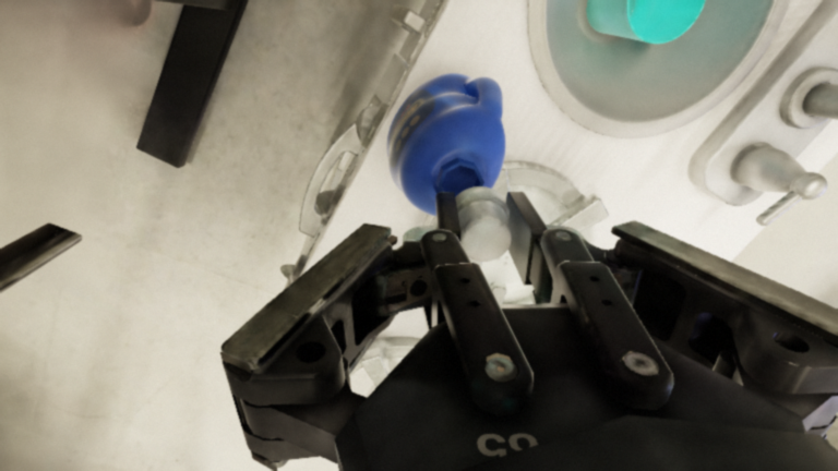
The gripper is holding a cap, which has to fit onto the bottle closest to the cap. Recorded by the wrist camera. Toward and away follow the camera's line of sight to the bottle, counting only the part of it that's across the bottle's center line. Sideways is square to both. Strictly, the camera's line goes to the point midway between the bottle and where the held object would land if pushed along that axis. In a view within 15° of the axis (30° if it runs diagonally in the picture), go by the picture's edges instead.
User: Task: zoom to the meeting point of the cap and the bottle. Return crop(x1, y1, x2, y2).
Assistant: crop(390, 120, 530, 260)
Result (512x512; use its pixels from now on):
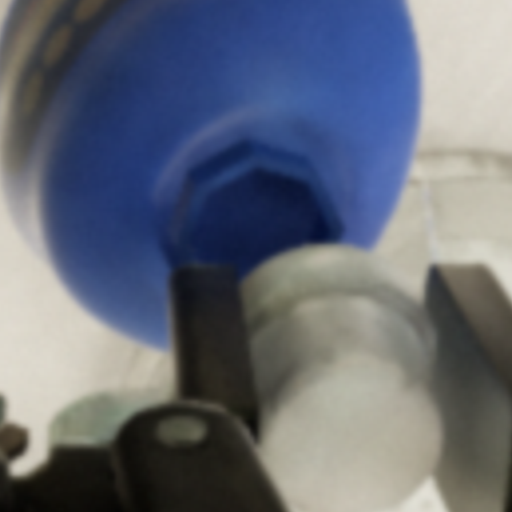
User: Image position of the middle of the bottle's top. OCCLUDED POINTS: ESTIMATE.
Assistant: [260, 238]
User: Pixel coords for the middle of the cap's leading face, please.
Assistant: [320, 338]
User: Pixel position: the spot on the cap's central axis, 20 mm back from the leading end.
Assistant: [348, 429]
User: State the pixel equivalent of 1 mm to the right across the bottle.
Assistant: 8.8
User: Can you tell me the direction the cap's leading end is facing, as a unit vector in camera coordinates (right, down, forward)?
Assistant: [-0.02, -0.52, 0.85]
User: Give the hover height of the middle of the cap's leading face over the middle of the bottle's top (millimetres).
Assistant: 4.6 mm
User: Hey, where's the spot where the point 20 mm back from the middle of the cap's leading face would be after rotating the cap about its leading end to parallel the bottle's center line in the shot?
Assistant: [361, 413]
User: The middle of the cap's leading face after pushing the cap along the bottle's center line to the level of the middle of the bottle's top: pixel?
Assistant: [312, 323]
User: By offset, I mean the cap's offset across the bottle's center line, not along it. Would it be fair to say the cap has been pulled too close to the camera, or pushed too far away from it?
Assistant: pushed
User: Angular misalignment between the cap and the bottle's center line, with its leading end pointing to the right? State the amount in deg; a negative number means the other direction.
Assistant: +5.7
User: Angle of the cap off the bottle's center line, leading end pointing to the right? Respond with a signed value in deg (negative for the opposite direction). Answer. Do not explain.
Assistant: +5.7
